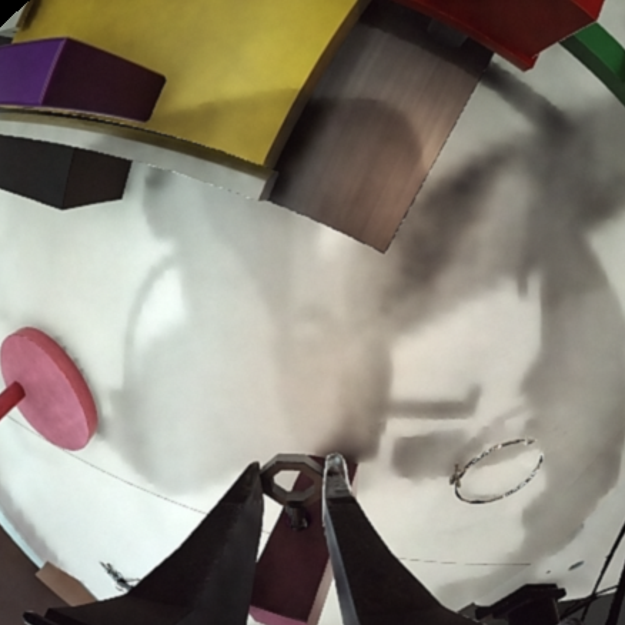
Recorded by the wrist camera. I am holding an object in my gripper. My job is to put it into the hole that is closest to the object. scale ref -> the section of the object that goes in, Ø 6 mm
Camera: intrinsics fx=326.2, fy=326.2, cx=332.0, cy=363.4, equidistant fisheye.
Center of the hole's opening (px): [299, 519]
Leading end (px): [299, 529]
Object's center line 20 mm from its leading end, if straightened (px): [293, 498]
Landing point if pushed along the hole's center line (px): [300, 534]

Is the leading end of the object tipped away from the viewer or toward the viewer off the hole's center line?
Toward
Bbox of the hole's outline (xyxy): [286, 509, 311, 529]
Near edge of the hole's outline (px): [301, 529]
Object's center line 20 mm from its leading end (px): [294, 494]
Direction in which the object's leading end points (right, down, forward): [0.01, 0.92, 0.39]
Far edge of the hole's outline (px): [297, 509]

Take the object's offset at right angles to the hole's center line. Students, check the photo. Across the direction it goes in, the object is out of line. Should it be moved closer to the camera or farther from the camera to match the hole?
Farther

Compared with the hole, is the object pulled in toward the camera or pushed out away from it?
Pulled in
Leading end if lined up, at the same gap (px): [298, 513]

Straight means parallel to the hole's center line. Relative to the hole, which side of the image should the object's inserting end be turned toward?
Right

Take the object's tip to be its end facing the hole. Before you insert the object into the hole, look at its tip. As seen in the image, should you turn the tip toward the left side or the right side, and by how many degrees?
The right side, 2 degrees
